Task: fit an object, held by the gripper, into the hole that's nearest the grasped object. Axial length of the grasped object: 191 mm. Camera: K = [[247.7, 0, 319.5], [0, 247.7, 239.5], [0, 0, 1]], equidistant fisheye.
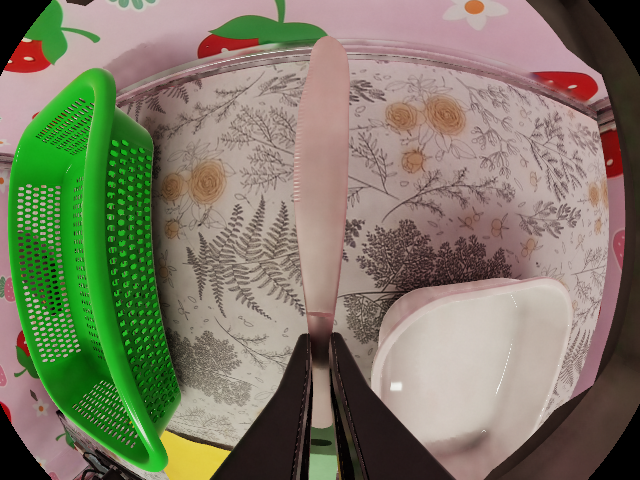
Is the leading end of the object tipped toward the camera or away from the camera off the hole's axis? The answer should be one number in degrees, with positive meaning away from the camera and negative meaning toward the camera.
17.4
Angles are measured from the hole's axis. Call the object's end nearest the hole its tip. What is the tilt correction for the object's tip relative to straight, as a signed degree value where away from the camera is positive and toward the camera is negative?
-17.4°
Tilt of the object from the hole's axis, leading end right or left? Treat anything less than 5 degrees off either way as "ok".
ok
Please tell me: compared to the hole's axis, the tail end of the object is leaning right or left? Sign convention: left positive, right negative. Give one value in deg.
0.2
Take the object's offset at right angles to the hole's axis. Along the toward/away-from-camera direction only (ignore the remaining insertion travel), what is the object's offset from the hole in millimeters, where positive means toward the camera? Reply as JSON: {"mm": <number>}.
{"mm": 5.0}
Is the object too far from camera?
No
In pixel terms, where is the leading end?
[319, 427]
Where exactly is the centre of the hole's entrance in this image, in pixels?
[318, 442]
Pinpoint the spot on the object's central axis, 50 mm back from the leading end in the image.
[319, 385]
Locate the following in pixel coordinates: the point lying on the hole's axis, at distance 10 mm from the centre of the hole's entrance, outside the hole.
[319, 433]
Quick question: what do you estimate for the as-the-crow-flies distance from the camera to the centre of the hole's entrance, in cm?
19.2 cm
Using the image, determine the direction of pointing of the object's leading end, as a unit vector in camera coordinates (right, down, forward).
[-0.01, 0.93, 0.36]
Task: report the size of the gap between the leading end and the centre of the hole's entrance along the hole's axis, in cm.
2.24 cm
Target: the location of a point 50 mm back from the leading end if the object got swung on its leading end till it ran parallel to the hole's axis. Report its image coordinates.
[320, 365]
